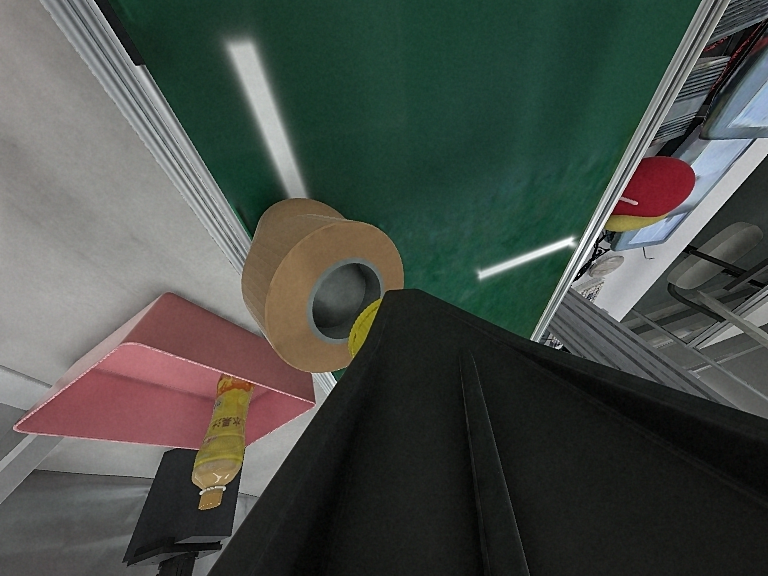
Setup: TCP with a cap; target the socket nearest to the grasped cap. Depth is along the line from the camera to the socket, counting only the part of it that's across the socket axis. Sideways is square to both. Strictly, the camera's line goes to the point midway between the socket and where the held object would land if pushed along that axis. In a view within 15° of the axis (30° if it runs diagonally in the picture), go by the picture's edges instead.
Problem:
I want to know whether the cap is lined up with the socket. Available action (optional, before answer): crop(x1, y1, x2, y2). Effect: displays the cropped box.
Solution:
crop(250, 200, 450, 400)
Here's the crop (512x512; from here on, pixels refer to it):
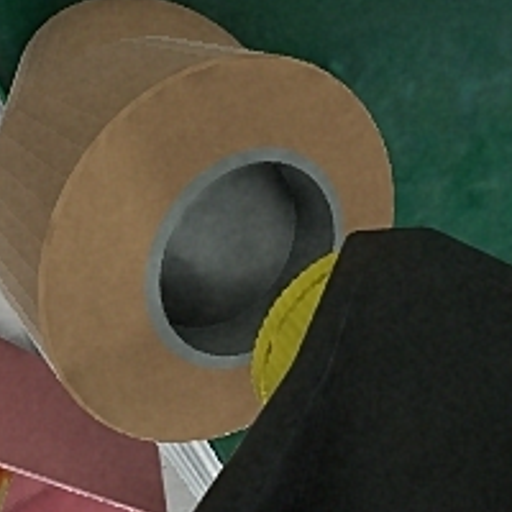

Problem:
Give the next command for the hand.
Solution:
Tilt the cap's tail end 7 deg toward the top of the picture and 3 deg to the far side, pivoting on its leading end. Move the cap 3 mm toward the top of the picture and 8 mm to the near side. Then push it straight in.

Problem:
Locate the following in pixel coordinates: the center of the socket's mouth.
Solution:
(256, 262)

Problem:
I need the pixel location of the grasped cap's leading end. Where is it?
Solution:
(344, 336)

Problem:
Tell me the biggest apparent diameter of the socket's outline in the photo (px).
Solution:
208 px

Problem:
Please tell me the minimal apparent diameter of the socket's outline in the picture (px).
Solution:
158 px

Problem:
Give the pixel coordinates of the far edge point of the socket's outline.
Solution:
(314, 299)

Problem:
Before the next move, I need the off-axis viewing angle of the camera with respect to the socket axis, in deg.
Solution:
41 deg

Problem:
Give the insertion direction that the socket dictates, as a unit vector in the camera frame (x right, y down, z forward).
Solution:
[-0.66, -0.30, 0.69]

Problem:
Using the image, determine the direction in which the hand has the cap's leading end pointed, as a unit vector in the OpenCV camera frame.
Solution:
[-0.56, -0.37, 0.74]

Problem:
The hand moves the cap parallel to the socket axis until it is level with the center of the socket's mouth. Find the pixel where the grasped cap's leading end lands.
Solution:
(277, 293)
